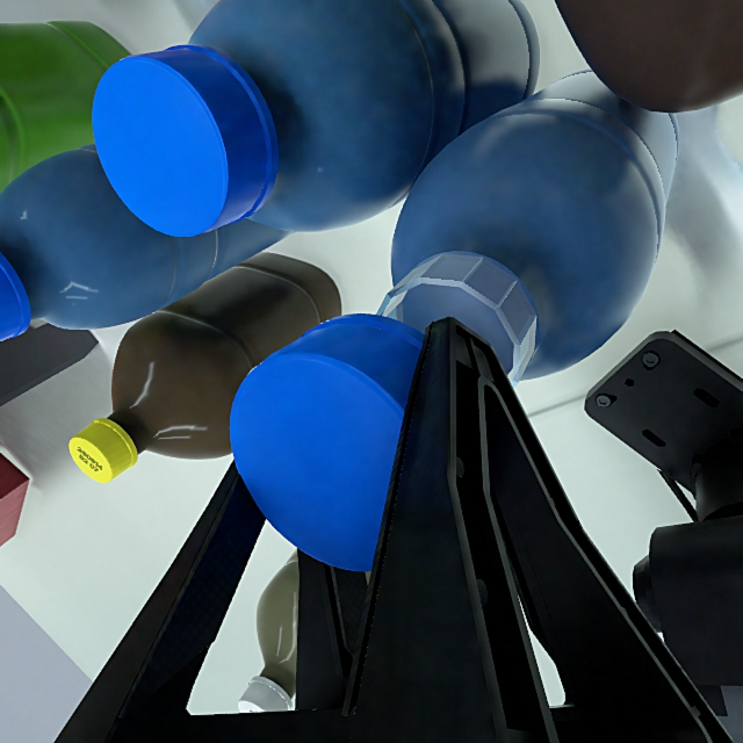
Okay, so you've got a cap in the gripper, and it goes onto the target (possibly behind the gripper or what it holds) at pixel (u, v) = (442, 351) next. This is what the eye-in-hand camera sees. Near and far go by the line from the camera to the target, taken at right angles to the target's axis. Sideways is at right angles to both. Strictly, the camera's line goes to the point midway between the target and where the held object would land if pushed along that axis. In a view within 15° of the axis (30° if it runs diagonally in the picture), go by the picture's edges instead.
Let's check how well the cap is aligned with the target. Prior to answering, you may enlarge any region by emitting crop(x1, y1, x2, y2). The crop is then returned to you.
crop(270, 190, 630, 550)
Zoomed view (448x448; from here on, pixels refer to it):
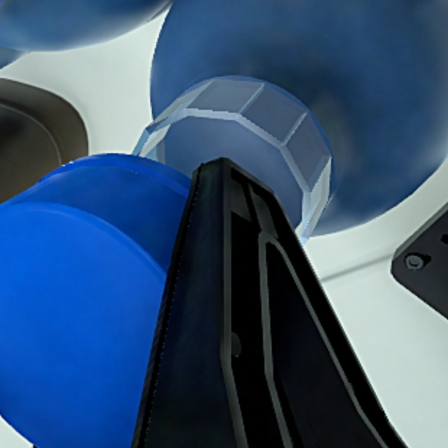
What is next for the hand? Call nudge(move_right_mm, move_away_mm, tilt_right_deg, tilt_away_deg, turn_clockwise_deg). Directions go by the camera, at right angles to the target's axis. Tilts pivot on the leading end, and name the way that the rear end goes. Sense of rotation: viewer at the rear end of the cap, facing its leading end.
nudge(1.9, -1.9, 7, 6, 0)
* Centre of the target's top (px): x=213, y=201
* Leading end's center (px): x=131, y=289
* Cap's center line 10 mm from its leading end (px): x=98, y=317
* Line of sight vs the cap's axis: 38.6 deg
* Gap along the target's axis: 29.7 mm
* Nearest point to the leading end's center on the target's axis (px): x=146, y=289
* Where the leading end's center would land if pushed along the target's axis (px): x=200, y=201
